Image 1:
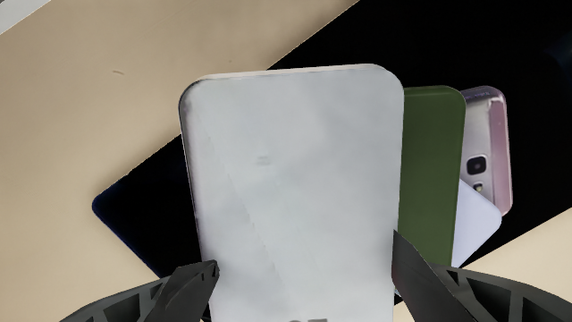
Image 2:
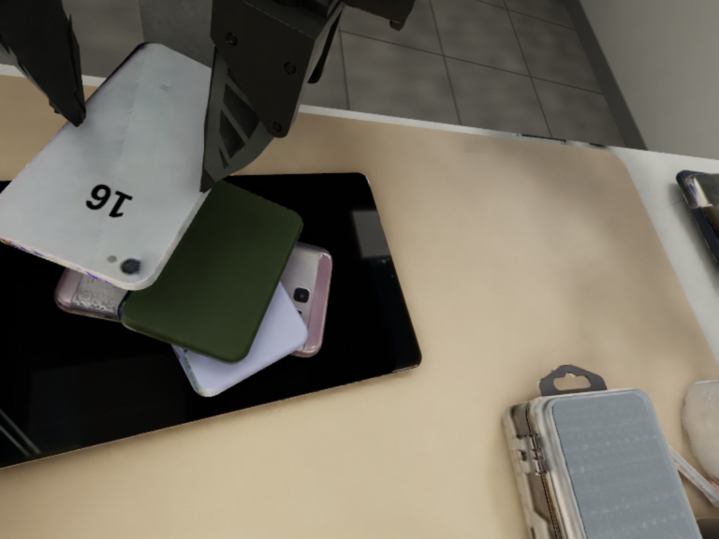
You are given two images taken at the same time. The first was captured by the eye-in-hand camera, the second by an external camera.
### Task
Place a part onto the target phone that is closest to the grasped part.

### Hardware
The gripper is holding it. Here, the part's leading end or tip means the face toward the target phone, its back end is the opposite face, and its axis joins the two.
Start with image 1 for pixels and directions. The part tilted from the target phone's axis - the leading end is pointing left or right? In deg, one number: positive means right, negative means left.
0

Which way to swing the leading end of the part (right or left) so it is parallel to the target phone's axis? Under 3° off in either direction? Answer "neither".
neither

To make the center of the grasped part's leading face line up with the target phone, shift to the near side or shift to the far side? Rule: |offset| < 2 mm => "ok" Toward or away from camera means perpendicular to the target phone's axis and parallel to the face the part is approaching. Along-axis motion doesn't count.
Far side

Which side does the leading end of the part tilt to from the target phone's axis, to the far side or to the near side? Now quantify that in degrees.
Near side, 1°

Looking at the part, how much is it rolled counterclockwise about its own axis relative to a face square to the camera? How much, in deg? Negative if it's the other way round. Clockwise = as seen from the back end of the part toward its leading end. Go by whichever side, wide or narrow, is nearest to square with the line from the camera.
-1

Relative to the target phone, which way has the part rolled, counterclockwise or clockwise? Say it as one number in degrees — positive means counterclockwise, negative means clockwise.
0

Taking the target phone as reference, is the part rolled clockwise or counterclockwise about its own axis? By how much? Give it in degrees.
0°
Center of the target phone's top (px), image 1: (385, 202)
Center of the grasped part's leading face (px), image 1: (298, 246)
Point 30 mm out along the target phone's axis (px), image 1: (404, 238)
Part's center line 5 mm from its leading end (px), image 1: (298, 255)
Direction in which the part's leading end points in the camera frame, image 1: [-0.02, -0.37, 0.93]
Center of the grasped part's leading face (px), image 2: (146, 159)
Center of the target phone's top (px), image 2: (221, 260)
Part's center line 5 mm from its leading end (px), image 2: (144, 151)
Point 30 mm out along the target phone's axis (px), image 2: (222, 234)
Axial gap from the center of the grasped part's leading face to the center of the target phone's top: 47.7 mm
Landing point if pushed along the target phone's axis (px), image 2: (159, 214)
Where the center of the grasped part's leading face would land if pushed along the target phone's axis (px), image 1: (294, 185)

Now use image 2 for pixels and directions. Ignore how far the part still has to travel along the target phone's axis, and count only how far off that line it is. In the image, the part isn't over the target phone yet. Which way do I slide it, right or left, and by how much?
Right, 28.4 mm

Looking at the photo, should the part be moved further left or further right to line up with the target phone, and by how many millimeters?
Further right, 28.4 mm
